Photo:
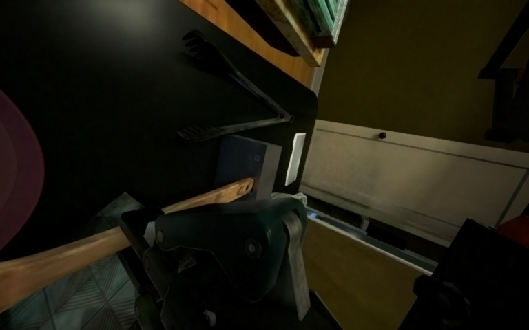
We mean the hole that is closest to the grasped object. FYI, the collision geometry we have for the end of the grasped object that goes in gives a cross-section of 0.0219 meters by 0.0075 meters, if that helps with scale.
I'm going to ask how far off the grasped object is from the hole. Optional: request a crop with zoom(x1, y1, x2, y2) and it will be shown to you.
zoom(180, 140, 280, 240)
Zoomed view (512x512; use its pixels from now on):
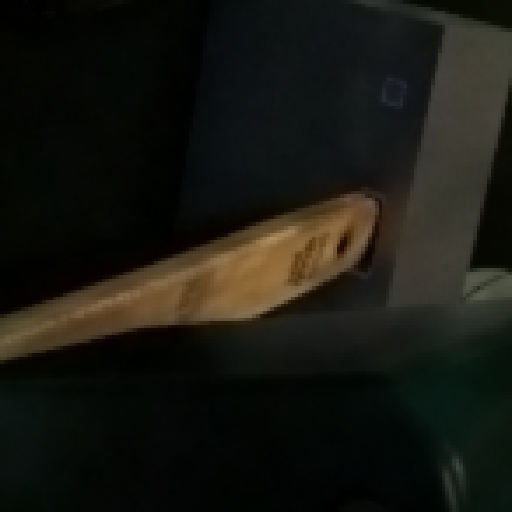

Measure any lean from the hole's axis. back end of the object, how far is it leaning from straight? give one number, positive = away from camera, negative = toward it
-11°

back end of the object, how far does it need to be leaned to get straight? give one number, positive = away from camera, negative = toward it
+11°

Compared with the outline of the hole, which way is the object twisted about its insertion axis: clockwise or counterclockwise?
It's twisted clockwise.

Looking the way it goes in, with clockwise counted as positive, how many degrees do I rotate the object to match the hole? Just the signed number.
-6

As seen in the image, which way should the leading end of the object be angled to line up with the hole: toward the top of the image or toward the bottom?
bottom

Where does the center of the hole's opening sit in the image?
[364, 233]

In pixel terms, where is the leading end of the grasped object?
[364, 224]

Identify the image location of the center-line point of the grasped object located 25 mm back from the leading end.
[323, 242]

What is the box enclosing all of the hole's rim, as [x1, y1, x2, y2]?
[345, 191, 384, 276]

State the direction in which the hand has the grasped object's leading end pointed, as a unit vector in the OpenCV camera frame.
[0.36, -0.09, 0.93]

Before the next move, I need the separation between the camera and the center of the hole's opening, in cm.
26.8 cm

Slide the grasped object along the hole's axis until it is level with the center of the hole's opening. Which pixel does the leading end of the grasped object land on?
[366, 224]
